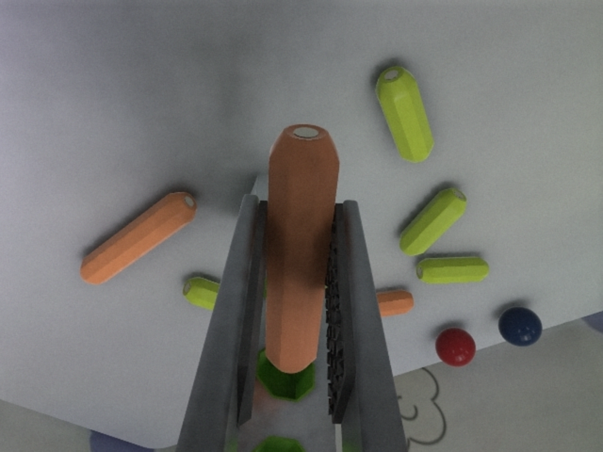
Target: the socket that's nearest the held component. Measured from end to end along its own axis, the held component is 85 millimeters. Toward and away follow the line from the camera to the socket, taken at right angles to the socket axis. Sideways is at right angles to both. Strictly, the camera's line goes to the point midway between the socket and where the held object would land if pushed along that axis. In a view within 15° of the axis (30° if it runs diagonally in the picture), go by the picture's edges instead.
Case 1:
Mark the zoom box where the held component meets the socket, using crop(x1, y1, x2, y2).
crop(220, 220, 440, 440)
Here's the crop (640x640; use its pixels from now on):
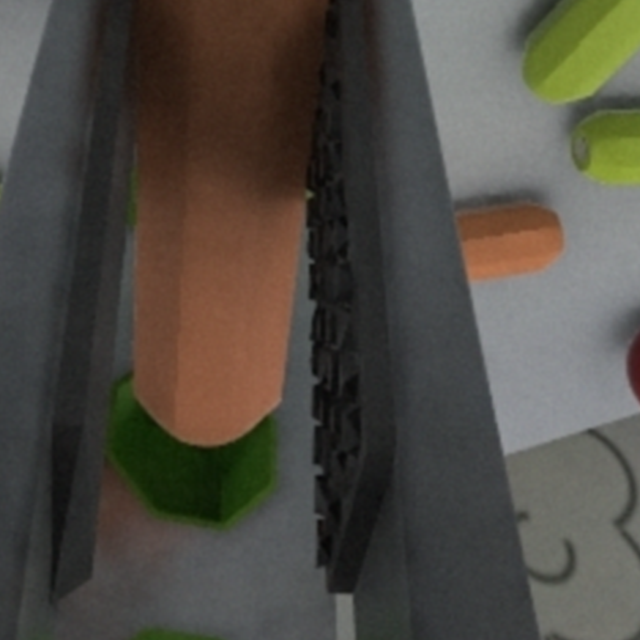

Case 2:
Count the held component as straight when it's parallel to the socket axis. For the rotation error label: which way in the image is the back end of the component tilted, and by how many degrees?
Left, 20°

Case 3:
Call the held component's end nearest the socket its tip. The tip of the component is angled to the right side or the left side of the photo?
It is angled to the right side.

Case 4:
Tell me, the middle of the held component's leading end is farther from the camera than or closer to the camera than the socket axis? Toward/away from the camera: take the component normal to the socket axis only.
farther

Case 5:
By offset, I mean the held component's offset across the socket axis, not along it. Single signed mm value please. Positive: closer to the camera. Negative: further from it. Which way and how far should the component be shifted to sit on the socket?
1.3
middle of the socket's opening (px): [193, 436]
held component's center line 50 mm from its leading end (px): [228, 77]
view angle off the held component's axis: 38 degrees
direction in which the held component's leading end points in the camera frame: [-0.06, 0.82, 0.57]
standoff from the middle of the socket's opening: 4.1 mm
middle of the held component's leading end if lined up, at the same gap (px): [205, 420]
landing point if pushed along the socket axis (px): [193, 424]
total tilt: 20 degrees
